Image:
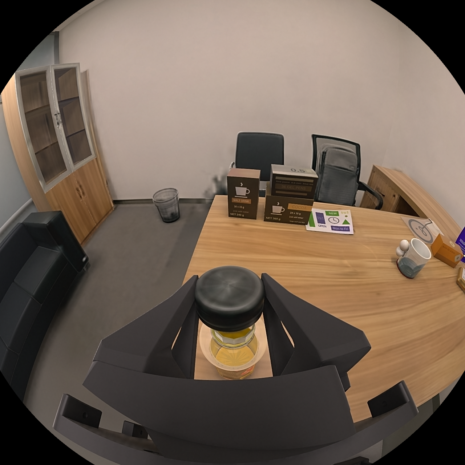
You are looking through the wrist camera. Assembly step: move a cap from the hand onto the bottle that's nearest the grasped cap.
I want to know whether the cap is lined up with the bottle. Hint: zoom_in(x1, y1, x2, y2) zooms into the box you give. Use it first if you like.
zoom_in(180, 260, 310, 390)
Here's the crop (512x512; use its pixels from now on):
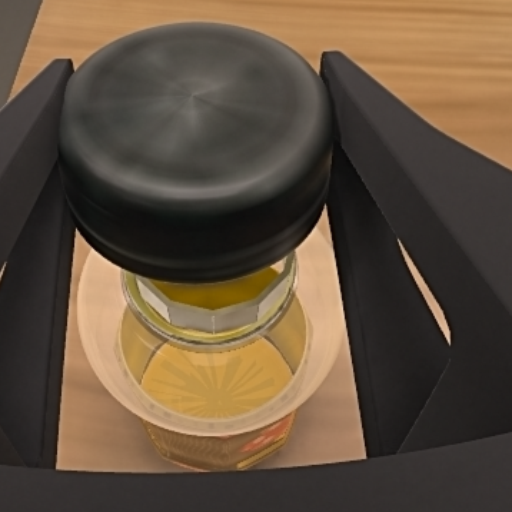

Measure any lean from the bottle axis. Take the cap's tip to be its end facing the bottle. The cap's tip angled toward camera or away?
toward

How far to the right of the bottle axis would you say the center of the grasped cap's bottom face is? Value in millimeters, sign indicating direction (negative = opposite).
-2.2

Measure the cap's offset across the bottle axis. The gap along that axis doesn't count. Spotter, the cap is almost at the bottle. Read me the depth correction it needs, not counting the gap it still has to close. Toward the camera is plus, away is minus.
-5.5 mm

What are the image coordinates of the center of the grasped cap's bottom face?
(196, 178)

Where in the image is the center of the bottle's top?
(211, 235)

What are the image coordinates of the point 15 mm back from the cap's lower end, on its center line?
(192, 111)

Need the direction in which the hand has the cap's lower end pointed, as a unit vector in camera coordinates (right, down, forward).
[0.02, 0.89, 0.45]

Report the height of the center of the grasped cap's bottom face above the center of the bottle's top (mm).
38.7 mm

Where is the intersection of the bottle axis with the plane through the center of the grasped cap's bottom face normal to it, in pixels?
(208, 147)

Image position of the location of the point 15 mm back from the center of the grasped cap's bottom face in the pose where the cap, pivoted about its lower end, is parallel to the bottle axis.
(192, 131)

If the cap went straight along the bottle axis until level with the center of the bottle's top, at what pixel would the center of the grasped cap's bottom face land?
(202, 260)
